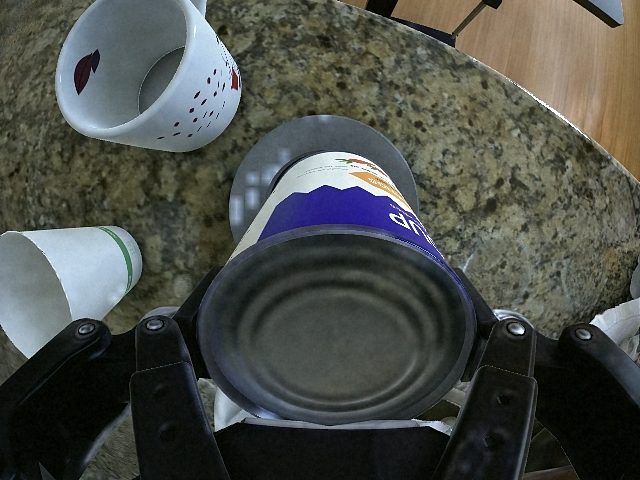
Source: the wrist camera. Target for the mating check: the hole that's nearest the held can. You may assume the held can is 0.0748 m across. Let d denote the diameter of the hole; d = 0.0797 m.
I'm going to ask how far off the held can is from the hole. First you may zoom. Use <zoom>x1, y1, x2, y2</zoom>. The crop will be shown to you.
<zoom>140, 110, 450, 420</zoom>
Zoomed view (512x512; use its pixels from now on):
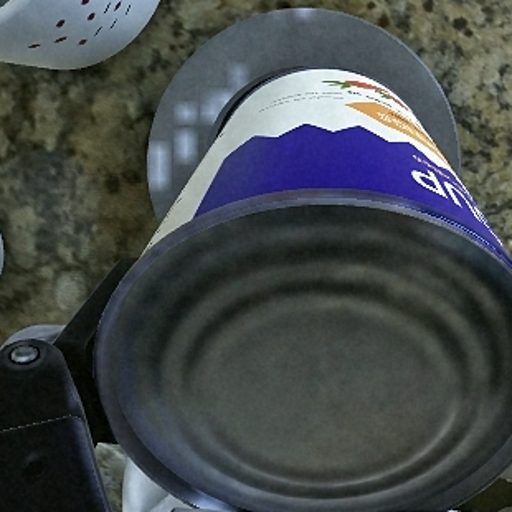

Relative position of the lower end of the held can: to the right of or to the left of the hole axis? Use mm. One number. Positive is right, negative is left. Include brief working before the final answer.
Leading end at (323, 175), hole at (305, 168)
Gap along the axis ≈ 26.2 mm
Pushed straight in, it lands at (318, 167)
Its miss has a component of 13.1 px right
Scale that way ≈ 2.57 px/mm
Offset = 13.1 / 2.57 = 5.1 mm
Answer: +5.1

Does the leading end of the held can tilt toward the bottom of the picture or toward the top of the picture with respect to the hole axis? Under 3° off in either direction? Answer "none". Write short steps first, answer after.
Leading end at (323, 175)
50 mm back along its center line: (324, 241)
If it were straight, that would be at (337, 198)
The difference has a component of 44.3 px toward the bottom of the picture
At about 3.9 px/mm, that's 44.3 / 3.9 = 11.4 mm
Its tail end leans asin(11.4 / 50) = 13° that way, so its leading end points toward the top of the picture
Answer: up

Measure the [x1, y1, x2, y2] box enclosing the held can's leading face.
[214, 65, 431, 270]

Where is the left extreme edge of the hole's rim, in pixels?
(203, 169)

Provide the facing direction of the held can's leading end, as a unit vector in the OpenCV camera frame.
[0.04, -0.41, 0.91]

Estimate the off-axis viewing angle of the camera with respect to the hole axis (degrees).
6

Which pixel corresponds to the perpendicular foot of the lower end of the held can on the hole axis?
(308, 176)
